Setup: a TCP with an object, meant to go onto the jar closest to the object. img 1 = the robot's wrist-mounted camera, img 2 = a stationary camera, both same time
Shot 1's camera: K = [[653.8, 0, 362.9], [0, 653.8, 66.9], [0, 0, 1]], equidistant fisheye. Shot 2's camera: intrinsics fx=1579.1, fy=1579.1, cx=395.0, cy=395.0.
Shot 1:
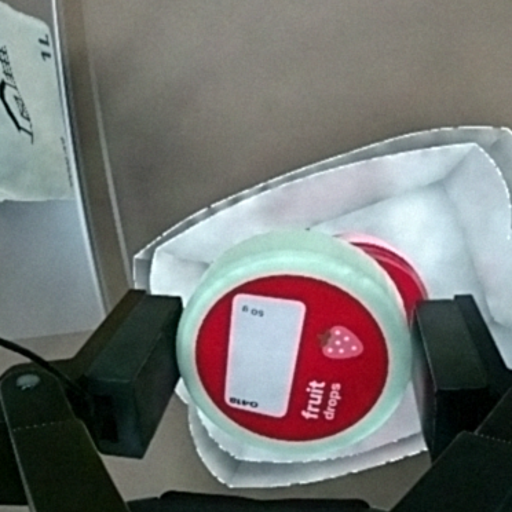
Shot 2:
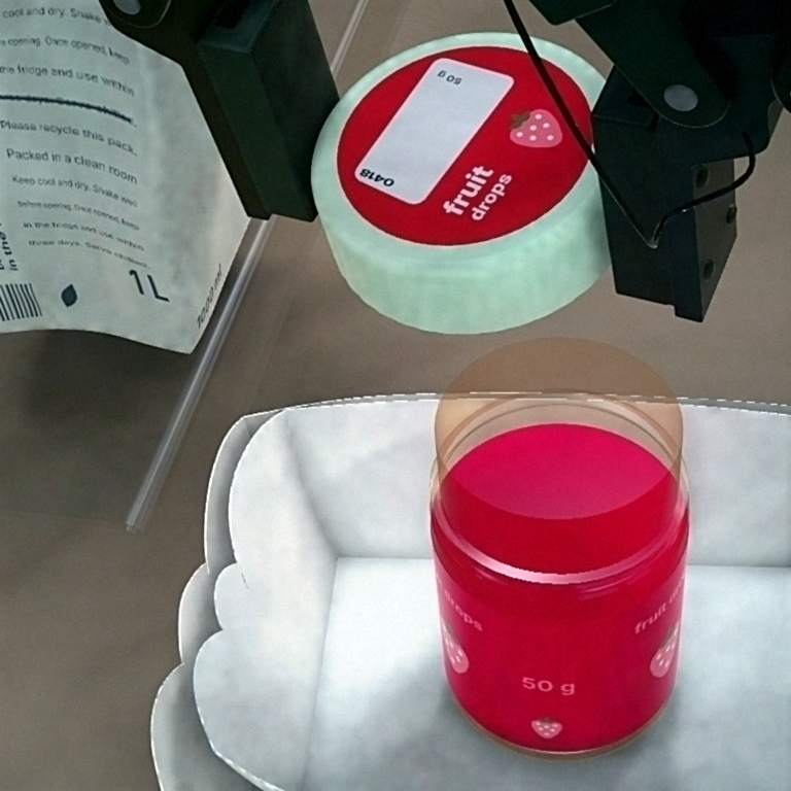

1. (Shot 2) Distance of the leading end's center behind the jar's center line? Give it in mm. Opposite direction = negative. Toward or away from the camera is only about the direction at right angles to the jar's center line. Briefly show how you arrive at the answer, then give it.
Shot 2: leading end at (480, 209), jar at (557, 422)
Shot 1: leading end at (297, 331), jar at (360, 330)
Let g be the gap along the axis, d the offset away from shot 2's camera, and s the offset to the right in shot 2
s ≈ -13.4 mm
In shot 2 it looks 38.3 mm out along the axis: 0.68 g + 0.73 d + 0.02 s = 38.3
In shot 1 it looks -3.7 mm out along the axis: 0.22 g - 0.96 d - 0.14 s = -3.7
Solving: g = 40.5 mm, d = 15.1 mm
Answer: 15.1

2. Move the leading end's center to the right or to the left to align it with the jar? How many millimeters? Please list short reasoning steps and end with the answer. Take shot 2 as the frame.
Leading end at (480, 209), jar at (557, 422)
Gap along the axis ≈ 40.6 mm
Pushed straight on, it lands at (487, 367)
Its miss has a component of 69.1 px to the left
Scale that way ≈ 5.16 px/mm
Offset = 69.1 / 5.16 = 13.4 mm
Answer: Right, 13.4 mm

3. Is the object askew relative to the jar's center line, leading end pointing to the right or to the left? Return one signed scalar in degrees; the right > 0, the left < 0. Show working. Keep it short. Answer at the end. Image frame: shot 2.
Leading end at (480, 209)
10 mm back along its center line: (471, 173)
If it were straight, that would be at (478, 164)
The difference has a component of 6.8 px to the left
At about 5.72 px/mm, that's 6.8 / 5.72 = 1.2 mm
Its tail end leans asin(1.2 / 10) = 7° that way, so its leading end points to the right
Answer: 7

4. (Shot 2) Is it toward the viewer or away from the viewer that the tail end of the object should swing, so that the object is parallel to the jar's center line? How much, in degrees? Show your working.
Leading end at (480, 209)
10 mm back along its center line: (471, 173)
If it were straight, that would be at (478, 164)
The difference has a component of 6.8 px toward the viewer
At about 3.57 px/mm, that's 6.8 / 3.57 = 1.9 mm
Its tail end leans asin(1.9 / 10) = 11° that way, so its leading end points away from the viewer
Answer: Away, 11 degrees
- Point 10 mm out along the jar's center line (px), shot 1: (362, 337)
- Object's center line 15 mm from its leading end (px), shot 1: (293, 358)
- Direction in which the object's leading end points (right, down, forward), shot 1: [-0.03, -0.04, 1.00]
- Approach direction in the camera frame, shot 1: [-0.06, 0.18, 0.98]
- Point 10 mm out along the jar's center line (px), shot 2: (557, 386)
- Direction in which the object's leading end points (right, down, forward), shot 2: [0.20, 0.53, 0.82]
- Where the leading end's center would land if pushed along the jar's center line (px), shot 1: (302, 304)

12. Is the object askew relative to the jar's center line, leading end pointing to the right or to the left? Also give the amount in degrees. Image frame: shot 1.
Right, 2 degrees

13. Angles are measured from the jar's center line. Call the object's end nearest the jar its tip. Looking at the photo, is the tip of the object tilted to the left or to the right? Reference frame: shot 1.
To the right.
